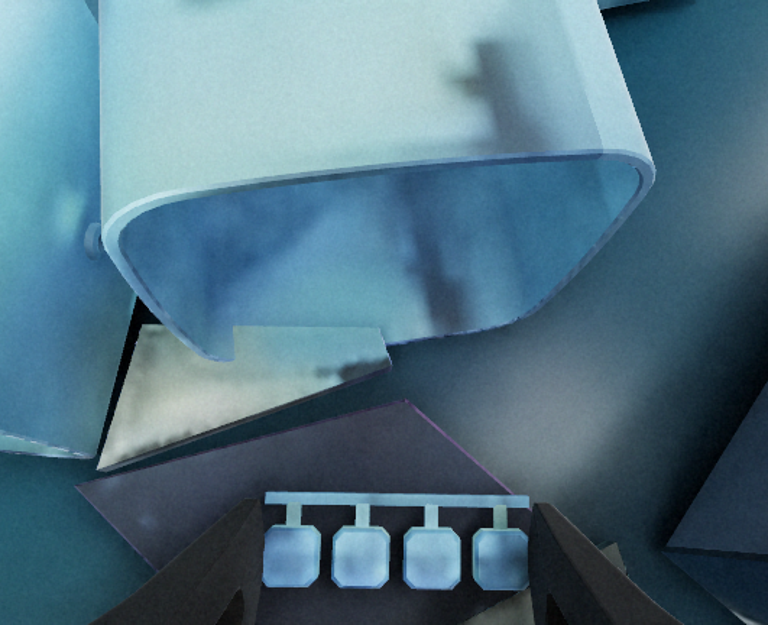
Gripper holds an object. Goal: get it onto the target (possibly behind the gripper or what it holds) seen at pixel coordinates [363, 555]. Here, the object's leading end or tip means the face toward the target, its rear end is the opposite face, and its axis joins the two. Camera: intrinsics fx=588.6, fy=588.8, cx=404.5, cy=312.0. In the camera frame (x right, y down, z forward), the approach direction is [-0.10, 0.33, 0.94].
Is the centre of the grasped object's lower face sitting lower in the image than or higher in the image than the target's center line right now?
higher
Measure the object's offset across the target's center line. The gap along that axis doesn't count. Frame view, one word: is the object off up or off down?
up
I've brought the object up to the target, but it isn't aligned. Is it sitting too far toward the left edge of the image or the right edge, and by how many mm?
The right edge, 6 mm
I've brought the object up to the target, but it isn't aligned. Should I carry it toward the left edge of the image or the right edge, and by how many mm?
The left edge, 6 mm
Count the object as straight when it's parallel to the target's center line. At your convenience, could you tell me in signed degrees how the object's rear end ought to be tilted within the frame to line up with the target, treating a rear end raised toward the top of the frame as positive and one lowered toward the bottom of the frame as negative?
+7°
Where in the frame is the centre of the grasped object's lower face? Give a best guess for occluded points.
[396, 538]
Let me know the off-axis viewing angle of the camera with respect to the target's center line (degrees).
4
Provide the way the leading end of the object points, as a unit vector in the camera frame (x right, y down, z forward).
[-0.01, 0.22, 0.98]
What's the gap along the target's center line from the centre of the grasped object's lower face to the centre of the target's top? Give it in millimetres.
Can't tell exactly when looking along the axis: roughly 0 to 14 mm. A side view would settle it.
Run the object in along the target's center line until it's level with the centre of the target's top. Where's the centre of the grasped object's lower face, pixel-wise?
[394, 537]
